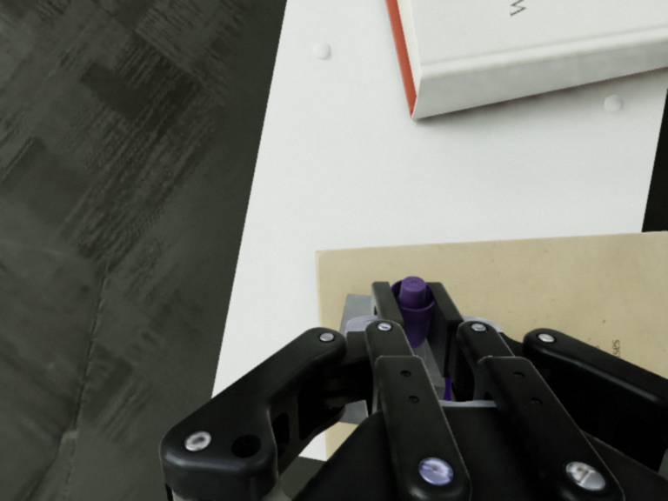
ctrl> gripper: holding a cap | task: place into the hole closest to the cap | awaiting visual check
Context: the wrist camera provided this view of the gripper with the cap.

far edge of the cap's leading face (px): (408, 320)

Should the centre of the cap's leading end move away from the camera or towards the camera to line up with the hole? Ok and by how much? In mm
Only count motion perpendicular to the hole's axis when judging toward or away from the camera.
towards, 0.3 mm
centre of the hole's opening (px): (403, 352)
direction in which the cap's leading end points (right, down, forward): [0.01, 0.80, 0.60]
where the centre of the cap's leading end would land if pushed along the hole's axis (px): (404, 352)
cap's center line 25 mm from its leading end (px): (413, 290)
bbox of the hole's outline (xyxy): [381, 336, 426, 370]

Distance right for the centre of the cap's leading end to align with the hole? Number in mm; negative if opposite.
-0.3

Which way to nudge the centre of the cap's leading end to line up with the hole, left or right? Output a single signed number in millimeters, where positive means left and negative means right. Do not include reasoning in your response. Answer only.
0.3
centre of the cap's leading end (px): (406, 334)
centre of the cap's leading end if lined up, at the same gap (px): (405, 334)

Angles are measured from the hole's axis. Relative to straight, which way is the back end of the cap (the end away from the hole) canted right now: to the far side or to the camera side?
Camera side

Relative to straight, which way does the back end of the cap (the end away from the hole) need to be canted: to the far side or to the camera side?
Far side
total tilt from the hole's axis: 5 deg
